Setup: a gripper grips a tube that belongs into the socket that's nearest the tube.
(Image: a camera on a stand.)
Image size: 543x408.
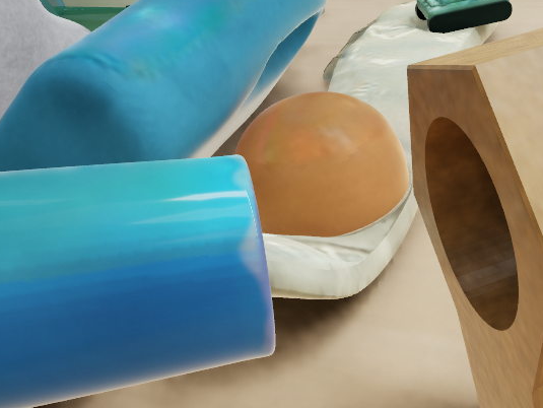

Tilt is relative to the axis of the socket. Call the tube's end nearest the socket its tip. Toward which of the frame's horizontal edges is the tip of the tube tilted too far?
Toward the bottom edge
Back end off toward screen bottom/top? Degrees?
Toward screen top, 9.1°
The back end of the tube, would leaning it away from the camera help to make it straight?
Yes
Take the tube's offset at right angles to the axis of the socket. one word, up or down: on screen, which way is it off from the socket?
up
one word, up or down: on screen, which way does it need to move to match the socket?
down
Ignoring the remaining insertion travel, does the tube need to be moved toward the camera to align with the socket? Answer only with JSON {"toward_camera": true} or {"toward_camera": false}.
{"toward_camera": true}
